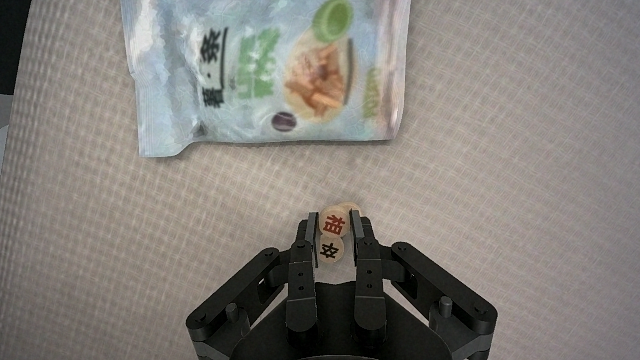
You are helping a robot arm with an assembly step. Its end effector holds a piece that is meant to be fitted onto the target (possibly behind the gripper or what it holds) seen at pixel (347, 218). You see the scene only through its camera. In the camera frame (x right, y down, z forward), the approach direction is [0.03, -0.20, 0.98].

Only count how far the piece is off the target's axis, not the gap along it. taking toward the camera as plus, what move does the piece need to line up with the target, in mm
-4.9 mm
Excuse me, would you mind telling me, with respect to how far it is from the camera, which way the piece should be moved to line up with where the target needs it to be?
Farther from the camera
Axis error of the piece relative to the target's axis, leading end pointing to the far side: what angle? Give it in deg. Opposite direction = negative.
-2.9
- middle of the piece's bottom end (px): [334, 218]
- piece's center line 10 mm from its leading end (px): [334, 223]
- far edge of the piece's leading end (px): [336, 232]
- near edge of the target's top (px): [346, 204]
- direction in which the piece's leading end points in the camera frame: [0.05, -0.25, 0.97]
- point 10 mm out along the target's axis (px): [348, 223]
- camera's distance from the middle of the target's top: 22.5 cm
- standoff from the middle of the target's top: 10.0 mm
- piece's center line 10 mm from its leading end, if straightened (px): [334, 223]
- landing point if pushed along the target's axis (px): [334, 214]
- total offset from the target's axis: 11.5 mm
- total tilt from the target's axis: 3.2 degrees
